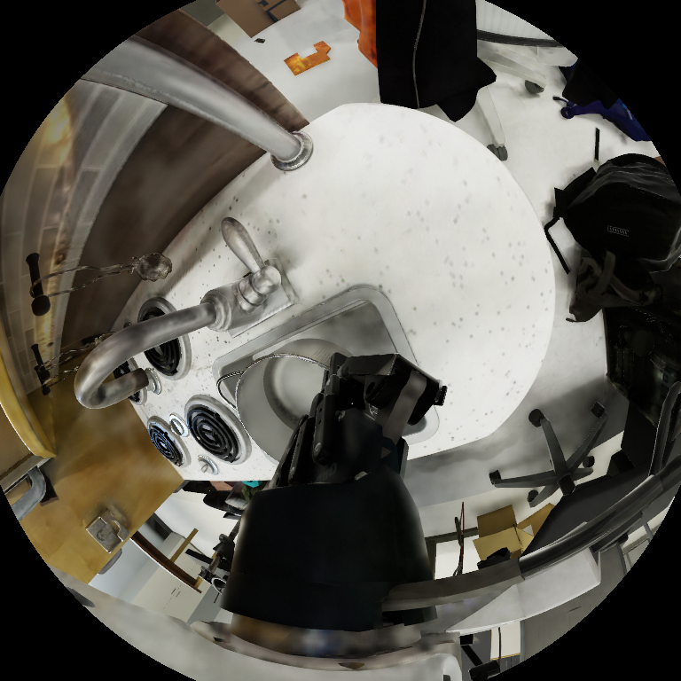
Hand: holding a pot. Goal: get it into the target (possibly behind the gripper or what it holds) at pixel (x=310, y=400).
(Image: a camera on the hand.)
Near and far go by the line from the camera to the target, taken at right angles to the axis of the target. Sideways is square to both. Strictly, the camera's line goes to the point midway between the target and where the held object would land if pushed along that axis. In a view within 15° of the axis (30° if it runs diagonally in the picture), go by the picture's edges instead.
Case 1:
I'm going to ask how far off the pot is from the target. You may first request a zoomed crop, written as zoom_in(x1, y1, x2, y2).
zoom_in(150, 70, 570, 490)
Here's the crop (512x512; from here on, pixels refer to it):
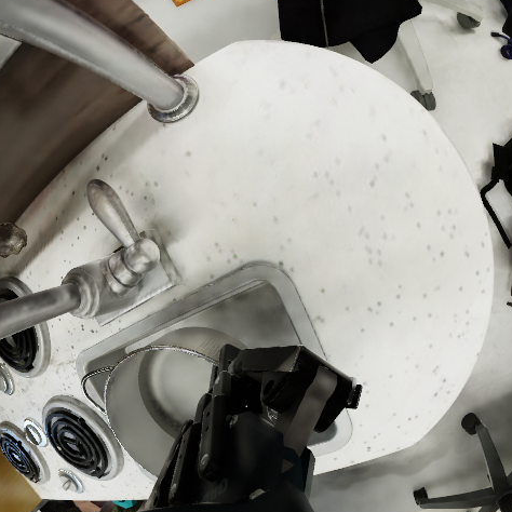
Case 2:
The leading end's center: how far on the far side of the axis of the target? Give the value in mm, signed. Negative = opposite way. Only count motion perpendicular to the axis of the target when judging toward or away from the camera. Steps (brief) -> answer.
Leading end at [207, 388], target at [195, 402]
Gap along the axis ≈ 8.9 mm
Pushed straight in, it lands at [210, 383]
Its miss has a component of 24.0 px nearer to the camera
Scale that way ≈ 0.87 px/mm
Offset = 24.0 / 0.87 = 27.6 mm
Answer: -27.6
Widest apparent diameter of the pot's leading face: 120 px
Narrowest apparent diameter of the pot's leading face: 97 px
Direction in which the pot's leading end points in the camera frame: [0.25, -0.33, 0.91]
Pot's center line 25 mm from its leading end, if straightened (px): [196, 403]
